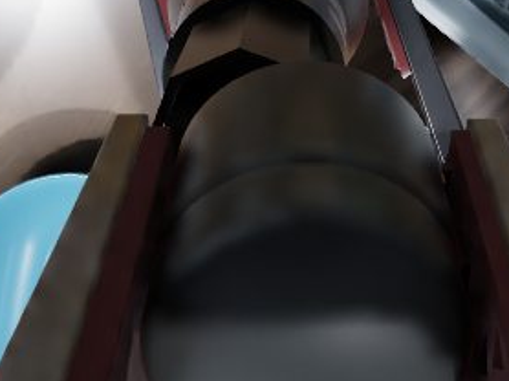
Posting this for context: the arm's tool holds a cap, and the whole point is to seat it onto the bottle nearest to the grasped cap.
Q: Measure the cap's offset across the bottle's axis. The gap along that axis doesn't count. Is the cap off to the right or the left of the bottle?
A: It's off to the right.
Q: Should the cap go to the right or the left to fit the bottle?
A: It should go to the left.
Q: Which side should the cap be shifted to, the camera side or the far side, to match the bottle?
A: The far side, 1.1 mm.
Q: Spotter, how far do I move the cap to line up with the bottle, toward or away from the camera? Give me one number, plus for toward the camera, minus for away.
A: -1.1 mm
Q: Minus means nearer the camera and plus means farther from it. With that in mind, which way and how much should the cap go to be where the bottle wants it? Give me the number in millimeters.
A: +1.1 mm
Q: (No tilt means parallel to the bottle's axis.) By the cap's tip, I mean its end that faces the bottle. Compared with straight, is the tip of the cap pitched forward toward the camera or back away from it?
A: The tip is pitched forward toward the camera.
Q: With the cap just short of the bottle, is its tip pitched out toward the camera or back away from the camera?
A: Out toward the camera
